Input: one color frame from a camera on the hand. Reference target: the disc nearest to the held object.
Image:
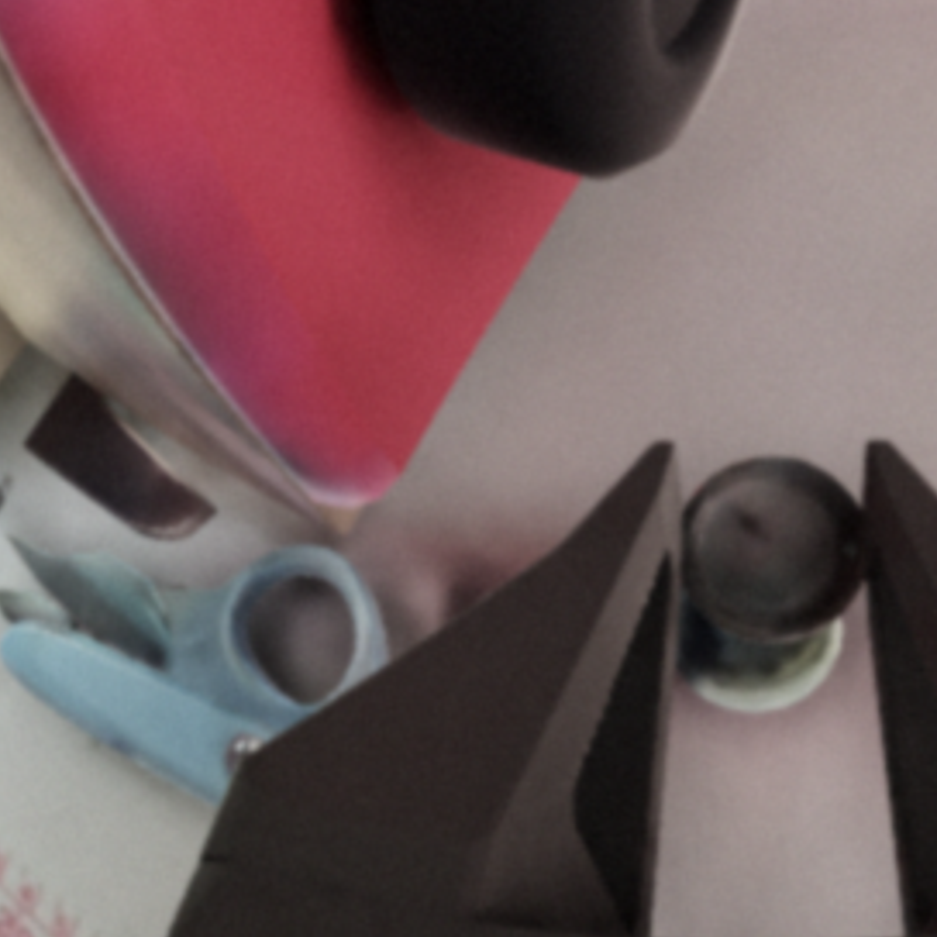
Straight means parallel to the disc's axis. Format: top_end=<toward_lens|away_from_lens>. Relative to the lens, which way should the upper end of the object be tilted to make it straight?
top_end=away_from_lens
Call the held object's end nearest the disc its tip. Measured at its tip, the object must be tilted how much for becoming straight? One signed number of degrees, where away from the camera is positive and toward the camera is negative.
-8°
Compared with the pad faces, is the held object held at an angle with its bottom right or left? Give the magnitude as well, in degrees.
Hard to tell from this view: probably between 4° left and 33° right. A closer look or another angle would help.
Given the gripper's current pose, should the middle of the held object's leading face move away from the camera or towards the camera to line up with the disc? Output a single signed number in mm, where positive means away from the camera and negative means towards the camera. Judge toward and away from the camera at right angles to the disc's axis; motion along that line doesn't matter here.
-3.6
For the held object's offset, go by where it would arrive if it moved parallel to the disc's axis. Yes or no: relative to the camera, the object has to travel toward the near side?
Yes
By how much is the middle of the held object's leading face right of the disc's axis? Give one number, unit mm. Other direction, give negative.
0.9
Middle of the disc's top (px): (753, 624)
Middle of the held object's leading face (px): (772, 549)
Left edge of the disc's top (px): (667, 608)
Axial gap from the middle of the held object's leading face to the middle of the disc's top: 28.8 mm
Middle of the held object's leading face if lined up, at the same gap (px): (762, 572)
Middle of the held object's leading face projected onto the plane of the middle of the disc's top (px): (762, 605)
